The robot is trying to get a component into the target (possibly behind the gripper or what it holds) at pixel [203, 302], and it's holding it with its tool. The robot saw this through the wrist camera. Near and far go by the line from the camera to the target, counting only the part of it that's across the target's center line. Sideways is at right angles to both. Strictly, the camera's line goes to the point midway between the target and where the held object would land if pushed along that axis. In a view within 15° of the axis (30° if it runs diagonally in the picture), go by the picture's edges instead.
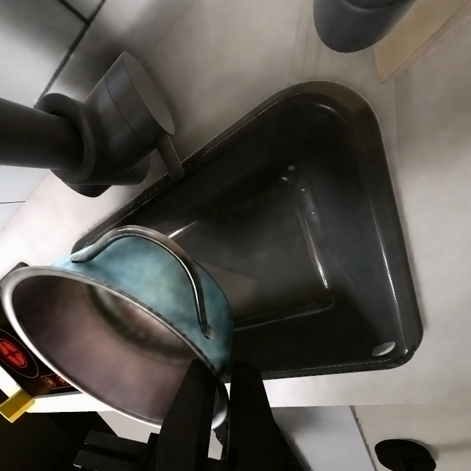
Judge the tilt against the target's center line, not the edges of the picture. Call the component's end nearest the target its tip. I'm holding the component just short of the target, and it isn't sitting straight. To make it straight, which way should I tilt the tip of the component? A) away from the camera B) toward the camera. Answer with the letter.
A

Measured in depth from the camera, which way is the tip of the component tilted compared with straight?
Toward the camera
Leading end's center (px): (159, 304)
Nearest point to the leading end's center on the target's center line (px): (194, 318)
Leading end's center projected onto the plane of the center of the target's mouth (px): (172, 290)

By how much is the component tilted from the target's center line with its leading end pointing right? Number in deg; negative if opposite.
-5

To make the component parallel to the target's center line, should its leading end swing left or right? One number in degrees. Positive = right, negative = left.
5

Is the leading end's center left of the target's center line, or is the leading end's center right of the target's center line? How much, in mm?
Left, 25.8 mm
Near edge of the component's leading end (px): (188, 259)
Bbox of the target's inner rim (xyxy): [62, 63, 413, 387]
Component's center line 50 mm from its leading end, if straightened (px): (109, 356)
